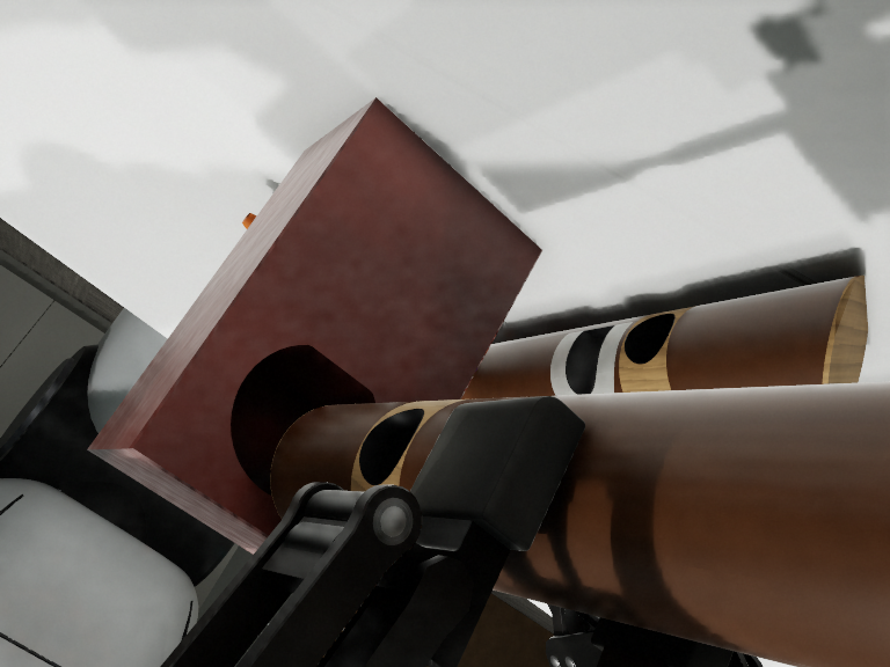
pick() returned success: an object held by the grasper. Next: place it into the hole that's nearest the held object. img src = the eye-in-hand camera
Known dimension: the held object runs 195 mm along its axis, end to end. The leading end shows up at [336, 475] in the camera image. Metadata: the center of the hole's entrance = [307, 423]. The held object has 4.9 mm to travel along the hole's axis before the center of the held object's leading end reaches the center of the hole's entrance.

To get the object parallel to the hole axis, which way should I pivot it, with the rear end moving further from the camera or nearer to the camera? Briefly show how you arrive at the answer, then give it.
If it were straight, the object would be seen about 24° from end-on
It's seen about 27° from end-on
Its rear end leans 27 - 24 = 3° further from the camera, so its leading end points nearer to the camera
Final answer: nearer

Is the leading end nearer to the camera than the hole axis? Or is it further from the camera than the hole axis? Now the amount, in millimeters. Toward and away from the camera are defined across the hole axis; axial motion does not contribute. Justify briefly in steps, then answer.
Leading end at [336, 475], hole at [307, 423]
Gap along the axis ≈ 4.9 mm
Pushed straight in, it lands at [327, 474]
Its miss has a component of 19.7 px further from the camera
Scale that way ≈ 4.28 px/mm
Offset = 19.7 / 4.28 = 4.6 mm
Final answer: further, 4.6 mm

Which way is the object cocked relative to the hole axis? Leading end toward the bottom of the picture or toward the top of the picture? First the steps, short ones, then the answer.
Leading end at [336, 475]
50 mm back along its center line: [473, 489]
If it were straight, that would be at [462, 481]
The difference has a component of 8.3 px toward the bottom of the picture
At about 6.1 px/mm, that's 8.3 / 6.1 = 1.4 mm
Its rear end leans asin(1.4 / 50) = 2° that way, so its leading end points toward the top of the picture
Final answer: up
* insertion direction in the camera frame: [-0.52, 0.11, 0.85]
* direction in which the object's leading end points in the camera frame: [-0.55, 0.08, 0.83]
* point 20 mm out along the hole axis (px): [347, 420]
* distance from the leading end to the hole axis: 12.0 mm
